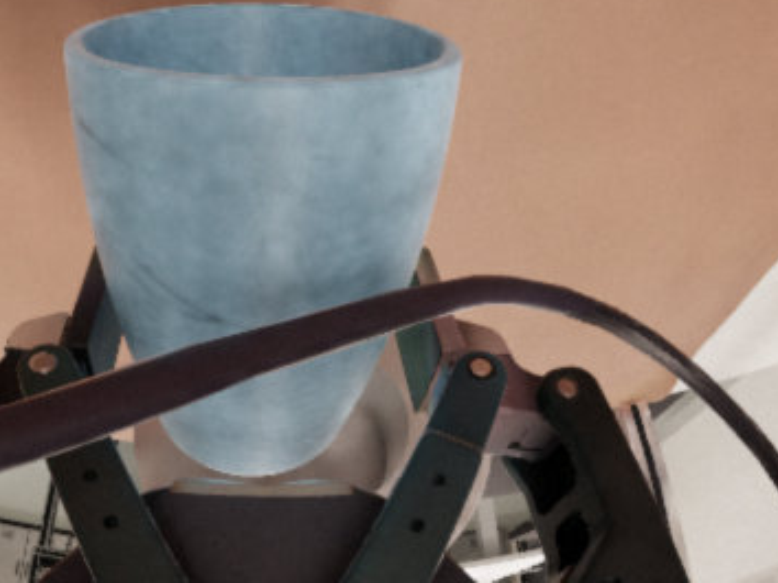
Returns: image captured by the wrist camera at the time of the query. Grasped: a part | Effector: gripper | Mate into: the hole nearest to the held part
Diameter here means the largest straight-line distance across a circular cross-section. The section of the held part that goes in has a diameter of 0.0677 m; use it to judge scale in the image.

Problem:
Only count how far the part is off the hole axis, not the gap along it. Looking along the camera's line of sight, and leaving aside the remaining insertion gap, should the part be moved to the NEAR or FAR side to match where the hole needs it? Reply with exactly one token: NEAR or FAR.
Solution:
FAR

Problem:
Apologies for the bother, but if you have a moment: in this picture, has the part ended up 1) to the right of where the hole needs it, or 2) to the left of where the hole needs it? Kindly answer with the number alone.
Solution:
2

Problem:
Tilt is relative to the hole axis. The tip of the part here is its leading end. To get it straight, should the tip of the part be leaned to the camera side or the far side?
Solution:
Lean it 17.3° to the far side.

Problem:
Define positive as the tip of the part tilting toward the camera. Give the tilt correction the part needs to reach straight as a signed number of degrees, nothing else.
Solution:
-17.3

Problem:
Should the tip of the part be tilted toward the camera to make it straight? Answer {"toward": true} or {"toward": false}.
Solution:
{"toward": false}

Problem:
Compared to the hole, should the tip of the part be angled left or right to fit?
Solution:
Left.
